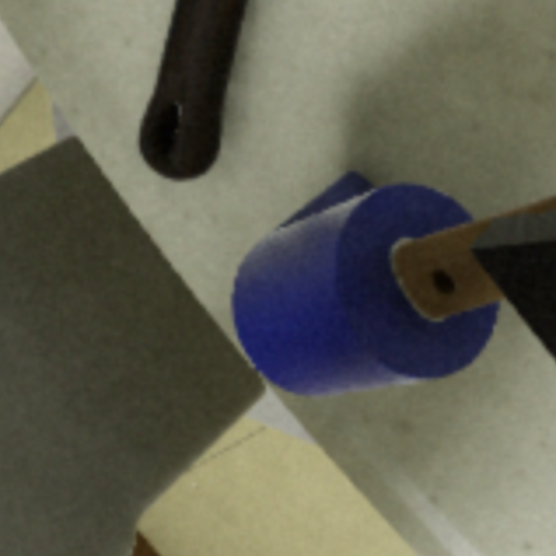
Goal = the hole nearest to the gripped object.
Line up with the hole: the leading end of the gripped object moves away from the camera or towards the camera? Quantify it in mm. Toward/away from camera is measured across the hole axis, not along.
9.2 mm away

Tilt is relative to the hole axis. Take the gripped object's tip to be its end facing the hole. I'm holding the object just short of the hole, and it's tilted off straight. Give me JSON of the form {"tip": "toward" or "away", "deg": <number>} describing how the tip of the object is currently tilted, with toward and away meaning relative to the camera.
{"tip": "toward", "deg": 11}

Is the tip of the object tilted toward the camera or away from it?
toward
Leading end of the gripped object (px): (410, 284)
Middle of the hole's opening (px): (422, 279)
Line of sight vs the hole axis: 36°
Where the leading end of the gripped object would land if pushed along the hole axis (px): (394, 288)
